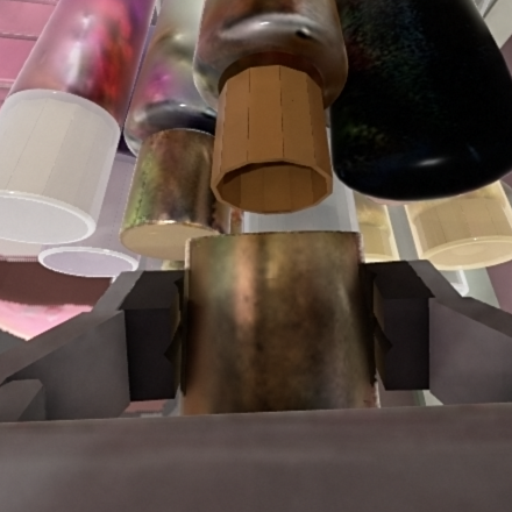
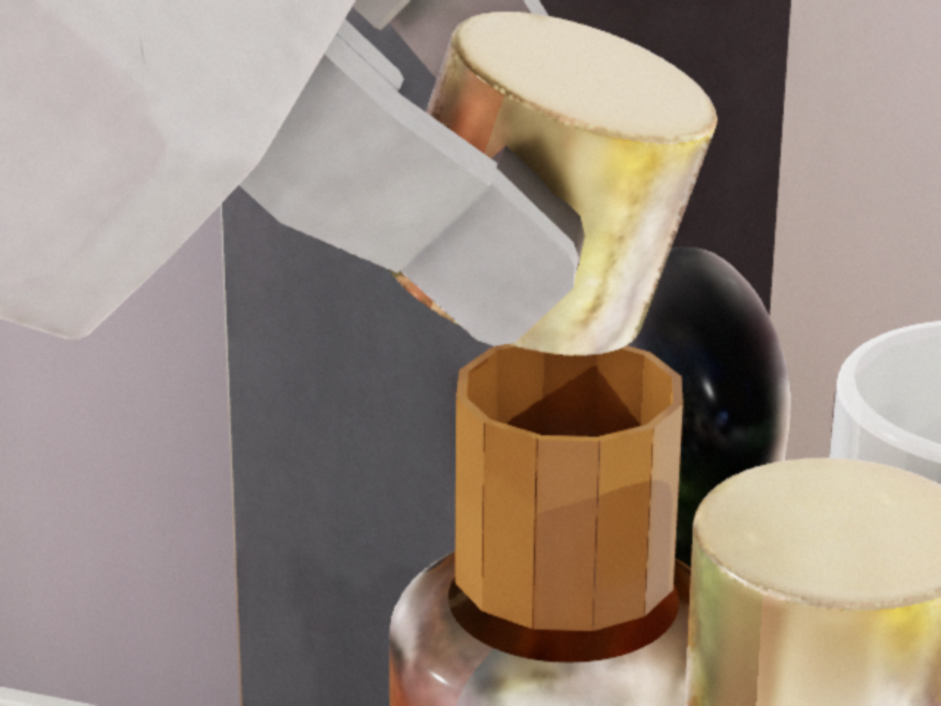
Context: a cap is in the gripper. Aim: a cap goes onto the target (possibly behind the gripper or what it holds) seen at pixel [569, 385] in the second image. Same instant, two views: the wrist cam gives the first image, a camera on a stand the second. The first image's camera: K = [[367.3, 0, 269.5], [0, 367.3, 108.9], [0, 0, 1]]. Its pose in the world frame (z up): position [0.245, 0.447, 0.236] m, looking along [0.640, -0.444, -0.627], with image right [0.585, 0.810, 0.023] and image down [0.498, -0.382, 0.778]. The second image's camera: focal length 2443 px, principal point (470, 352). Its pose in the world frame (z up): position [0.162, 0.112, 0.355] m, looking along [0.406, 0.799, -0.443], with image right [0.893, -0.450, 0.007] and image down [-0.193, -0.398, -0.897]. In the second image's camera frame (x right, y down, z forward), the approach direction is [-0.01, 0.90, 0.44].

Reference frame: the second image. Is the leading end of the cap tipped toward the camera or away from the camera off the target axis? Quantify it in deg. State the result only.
away, 1°
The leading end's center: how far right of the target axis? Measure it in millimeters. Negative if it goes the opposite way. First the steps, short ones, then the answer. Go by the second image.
Leading end at (512, 282), target at (569, 385)
Gap along the axis ≈ 16.2 mm
Pushed straight on, it lands at (510, 381)
Its miss has a component of 59.2 px left
Scale that way ≈ 6.72 px/mm
Offset = 59.2 / 6.72 = 8.8 mm
Final answer: -8.8
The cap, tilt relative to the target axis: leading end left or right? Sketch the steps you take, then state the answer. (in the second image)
Leading end at (512, 282)
30 mm back along its center line: (576, 100)
If it were straight, that would be at (515, 88)
The difference has a component of 61.6 px right
At about 7.12 px/mm, that's 61.6 / 7.12 = 8.7 mm
Its back end leans asin(8.7 / 30) = 17° that way, so its leading end points left
Final answer: left
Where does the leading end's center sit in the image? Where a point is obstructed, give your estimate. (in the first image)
(274, 237)
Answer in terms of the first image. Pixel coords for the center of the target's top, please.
(272, 190)
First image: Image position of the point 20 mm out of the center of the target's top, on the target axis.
(275, 265)
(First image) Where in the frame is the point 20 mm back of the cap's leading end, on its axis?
(277, 336)
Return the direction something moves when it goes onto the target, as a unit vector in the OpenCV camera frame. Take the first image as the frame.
[-0.02, -0.78, 0.63]
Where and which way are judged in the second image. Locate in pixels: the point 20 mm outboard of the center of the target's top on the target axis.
(573, 262)
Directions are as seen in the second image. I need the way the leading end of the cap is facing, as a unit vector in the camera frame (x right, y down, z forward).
[-0.29, 0.84, 0.45]
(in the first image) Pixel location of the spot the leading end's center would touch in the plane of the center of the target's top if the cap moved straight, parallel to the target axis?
(272, 174)
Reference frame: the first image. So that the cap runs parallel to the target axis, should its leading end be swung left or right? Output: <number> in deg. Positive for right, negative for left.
0
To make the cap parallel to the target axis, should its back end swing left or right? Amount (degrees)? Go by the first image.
0°
